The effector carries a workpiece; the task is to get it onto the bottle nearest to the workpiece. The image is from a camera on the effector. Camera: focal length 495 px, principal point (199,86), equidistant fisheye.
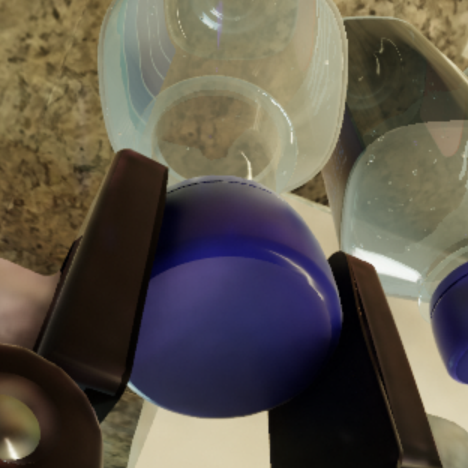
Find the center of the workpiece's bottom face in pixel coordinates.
(215,257)
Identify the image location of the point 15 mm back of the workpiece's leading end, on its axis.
(221,314)
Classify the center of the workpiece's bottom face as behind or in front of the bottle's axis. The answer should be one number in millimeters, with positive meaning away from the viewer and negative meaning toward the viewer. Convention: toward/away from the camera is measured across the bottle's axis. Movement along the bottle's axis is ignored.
2
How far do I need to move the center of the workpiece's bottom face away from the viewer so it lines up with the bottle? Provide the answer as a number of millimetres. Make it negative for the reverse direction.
-2
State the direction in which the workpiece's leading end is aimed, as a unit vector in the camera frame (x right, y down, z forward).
[-0.01, -0.18, 0.98]
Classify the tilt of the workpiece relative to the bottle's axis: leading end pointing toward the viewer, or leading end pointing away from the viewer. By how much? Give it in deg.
13° away
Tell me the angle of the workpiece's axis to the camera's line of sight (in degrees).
30
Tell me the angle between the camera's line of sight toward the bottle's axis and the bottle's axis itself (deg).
37
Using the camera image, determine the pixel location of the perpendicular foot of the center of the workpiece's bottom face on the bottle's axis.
(203,247)
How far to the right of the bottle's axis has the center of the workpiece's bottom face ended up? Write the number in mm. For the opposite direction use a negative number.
2
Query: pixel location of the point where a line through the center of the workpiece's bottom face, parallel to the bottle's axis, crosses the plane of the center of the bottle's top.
(219,218)
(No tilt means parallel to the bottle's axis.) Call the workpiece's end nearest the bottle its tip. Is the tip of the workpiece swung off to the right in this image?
No.
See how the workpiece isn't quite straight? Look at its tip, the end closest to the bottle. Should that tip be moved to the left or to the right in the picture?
Right
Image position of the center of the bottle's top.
(208,208)
